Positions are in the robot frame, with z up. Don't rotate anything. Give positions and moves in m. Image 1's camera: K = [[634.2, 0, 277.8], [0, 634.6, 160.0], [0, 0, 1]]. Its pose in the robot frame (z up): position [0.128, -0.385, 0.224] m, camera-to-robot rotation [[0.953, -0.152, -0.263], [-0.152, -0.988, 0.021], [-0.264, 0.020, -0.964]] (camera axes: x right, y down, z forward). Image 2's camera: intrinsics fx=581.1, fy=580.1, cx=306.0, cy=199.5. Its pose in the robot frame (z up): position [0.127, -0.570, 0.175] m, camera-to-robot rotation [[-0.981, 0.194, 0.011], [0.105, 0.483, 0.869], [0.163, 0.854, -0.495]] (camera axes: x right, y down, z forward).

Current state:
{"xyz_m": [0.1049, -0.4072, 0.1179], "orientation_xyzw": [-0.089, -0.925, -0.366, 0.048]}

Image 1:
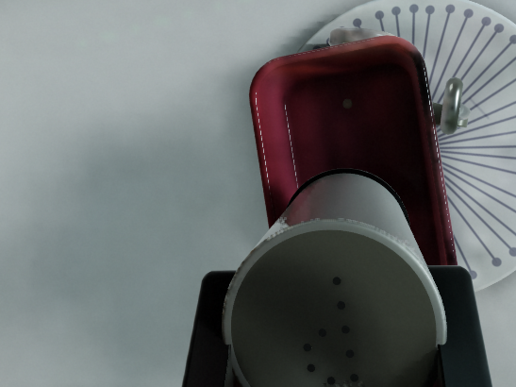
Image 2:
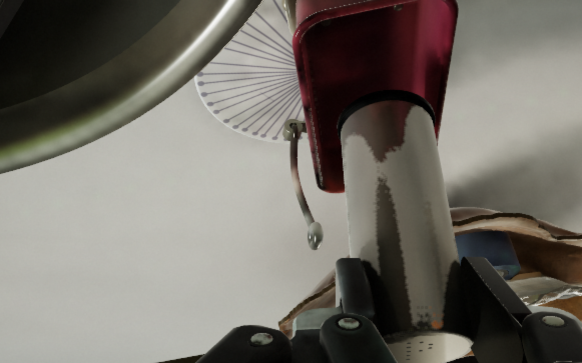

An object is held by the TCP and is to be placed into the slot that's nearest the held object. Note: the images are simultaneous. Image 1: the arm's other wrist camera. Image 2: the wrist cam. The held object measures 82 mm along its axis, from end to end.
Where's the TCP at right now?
[0.1049, -0.4072, 0.1179]
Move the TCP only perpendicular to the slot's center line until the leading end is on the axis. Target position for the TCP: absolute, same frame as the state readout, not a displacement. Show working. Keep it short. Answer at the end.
Now at [0.1049, -0.4072, 0.1179]
Move by [0.0022, -0.0001, 0.0000]
x: 0.1049 + 0.0022 = 0.1071
y: -0.4072 - 0.0001 = -0.4073
z: 0.1179 + 0.0000 = 0.1179
So: [0.1071, -0.4073, 0.1179]
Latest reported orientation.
[-0.089, -0.925, -0.366, 0.048]
